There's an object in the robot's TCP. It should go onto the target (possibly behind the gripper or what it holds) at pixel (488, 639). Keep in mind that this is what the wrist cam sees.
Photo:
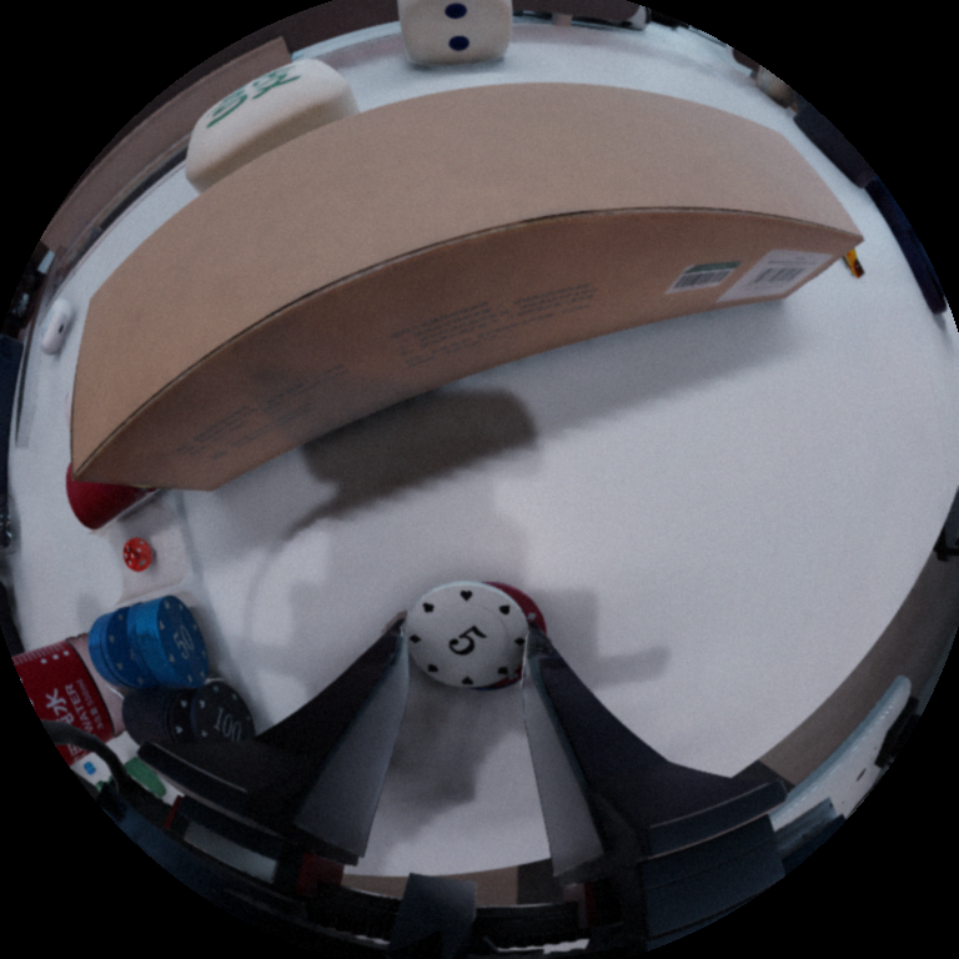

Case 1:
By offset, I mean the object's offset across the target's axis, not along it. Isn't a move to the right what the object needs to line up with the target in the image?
Yes
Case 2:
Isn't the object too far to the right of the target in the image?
No
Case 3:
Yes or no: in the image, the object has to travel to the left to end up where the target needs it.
No
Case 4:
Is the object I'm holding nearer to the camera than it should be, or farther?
It's nearer than it should be.
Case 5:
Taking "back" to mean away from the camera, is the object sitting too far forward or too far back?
too far forward
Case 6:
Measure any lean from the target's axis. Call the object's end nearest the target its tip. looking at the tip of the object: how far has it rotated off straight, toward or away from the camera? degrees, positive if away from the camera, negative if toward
-6.9°
